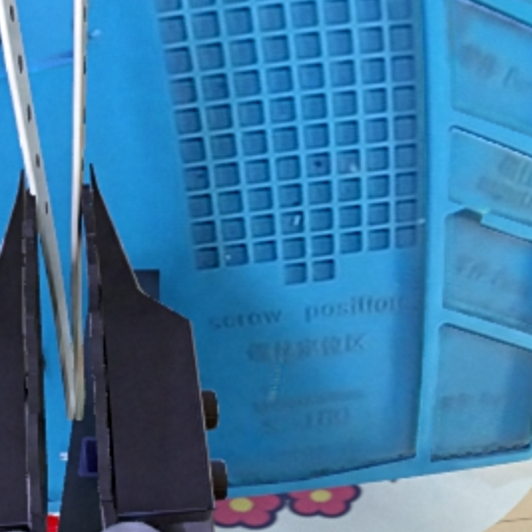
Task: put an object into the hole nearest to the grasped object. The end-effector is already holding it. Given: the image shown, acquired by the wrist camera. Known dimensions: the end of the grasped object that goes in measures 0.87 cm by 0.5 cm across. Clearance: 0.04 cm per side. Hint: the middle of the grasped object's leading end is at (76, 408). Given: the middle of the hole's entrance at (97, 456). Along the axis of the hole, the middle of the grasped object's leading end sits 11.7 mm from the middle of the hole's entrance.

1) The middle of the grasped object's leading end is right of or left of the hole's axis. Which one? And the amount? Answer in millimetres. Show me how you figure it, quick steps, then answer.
Leading end at (76, 408), hole at (97, 456)
Gap along the axis ≈ 11.7 mm
Pushed straight in, it lands at (79, 452)
Its miss has a component of 18.0 px left
Scale that way ≈ 4.98 px/mm
Offset = 18.0 / 4.98 = 3.6 mm
So: Left, 3.6 mm
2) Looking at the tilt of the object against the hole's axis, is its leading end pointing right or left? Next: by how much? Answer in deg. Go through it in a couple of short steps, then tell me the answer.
Leading end at (76, 408)
50 mm back along its center line: (57, 161)
If it were straight, that would be at (57, 163)
The difference has a component of 0.1 px left
At about 6.32 px/mm, that's 0.1 / 6.32 = 0.0 mm
Its back end leans asin(0.0 / 50) = 0° that way
So: 0 degrees
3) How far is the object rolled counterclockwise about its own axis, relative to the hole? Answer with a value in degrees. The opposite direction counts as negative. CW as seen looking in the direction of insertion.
1
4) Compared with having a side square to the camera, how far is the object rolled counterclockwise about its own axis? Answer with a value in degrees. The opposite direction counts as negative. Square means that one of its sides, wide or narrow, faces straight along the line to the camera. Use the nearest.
-7
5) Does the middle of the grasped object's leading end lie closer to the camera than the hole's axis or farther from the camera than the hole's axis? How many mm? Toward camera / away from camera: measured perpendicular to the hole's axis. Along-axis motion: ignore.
Farther, 1.5 mm
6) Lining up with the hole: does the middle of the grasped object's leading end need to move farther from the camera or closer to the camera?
Closer
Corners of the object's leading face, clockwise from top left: (69, 395), (84, 395), (82, 420), (66, 420)
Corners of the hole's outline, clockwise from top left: (85, 440), (113, 440), (110, 473), (81, 472)
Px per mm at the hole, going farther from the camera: 3.4
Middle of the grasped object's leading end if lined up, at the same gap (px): (95, 411)
